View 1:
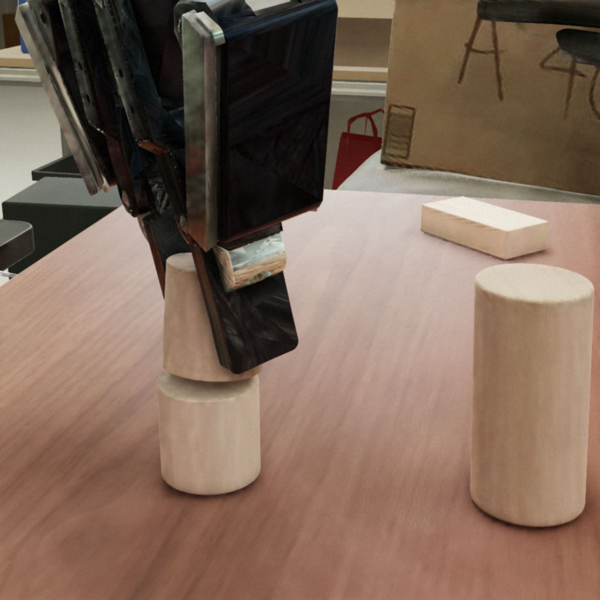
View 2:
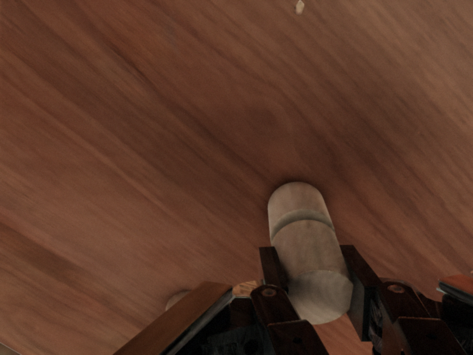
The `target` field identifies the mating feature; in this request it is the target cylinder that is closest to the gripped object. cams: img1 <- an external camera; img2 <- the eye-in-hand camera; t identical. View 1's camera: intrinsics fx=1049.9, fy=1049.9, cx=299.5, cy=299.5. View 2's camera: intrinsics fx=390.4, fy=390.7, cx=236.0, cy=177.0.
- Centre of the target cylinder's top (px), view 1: (207, 378)
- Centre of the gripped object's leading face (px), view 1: (212, 365)
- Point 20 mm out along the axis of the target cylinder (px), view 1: (205, 312)
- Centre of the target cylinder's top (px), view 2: (302, 238)
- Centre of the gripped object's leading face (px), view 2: (303, 245)
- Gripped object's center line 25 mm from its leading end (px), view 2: (315, 288)
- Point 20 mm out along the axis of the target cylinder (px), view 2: (308, 265)
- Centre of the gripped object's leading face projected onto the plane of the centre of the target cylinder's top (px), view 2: (302, 241)
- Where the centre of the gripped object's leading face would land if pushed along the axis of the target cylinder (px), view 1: (212, 377)
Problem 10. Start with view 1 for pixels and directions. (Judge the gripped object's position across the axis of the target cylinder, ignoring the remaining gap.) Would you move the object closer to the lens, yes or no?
Yes
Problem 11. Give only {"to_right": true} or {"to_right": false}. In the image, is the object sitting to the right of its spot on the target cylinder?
{"to_right": true}
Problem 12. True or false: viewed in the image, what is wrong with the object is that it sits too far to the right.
True
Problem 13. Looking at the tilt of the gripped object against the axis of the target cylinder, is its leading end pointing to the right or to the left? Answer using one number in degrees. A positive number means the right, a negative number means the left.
-4
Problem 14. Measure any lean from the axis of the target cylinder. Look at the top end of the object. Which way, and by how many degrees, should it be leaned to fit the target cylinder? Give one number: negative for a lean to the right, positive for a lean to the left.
+4°
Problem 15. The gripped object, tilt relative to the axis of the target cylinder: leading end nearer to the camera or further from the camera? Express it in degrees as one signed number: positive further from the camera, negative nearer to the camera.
-5
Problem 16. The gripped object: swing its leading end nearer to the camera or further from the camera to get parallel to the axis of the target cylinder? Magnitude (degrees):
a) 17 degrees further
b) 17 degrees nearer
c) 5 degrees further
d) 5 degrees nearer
c
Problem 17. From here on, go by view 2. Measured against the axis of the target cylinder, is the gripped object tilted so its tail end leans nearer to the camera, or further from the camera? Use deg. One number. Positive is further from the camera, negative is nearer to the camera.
6
